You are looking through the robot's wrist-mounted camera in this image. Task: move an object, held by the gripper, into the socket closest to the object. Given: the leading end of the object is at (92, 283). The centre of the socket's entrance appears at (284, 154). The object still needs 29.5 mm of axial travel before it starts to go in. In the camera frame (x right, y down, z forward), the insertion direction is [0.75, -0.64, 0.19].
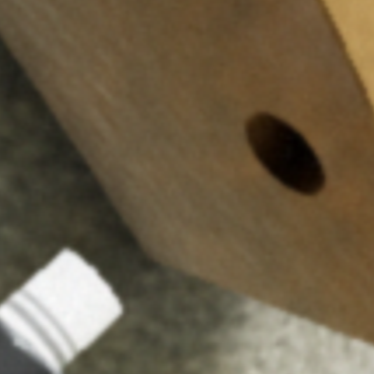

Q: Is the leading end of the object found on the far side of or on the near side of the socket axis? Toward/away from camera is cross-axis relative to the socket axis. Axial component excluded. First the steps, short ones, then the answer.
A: Leading end at (92, 283), socket at (284, 154)
Gap along the axis ≈ 29.5 mm
Pushed straight in, it lands at (245, 140)
Its miss has a component of 18.2 px to the far side
Scale that way ≈ 3.45 px/mm
Offset = 18.2 / 3.45 = 5.3 mm
So: Far side
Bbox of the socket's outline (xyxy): [244, 112, 324, 195]
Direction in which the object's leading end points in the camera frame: [0.75, -0.63, 0.19]
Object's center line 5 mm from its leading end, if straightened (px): (63, 309)
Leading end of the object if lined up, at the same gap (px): (126, 306)
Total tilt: 1 degree
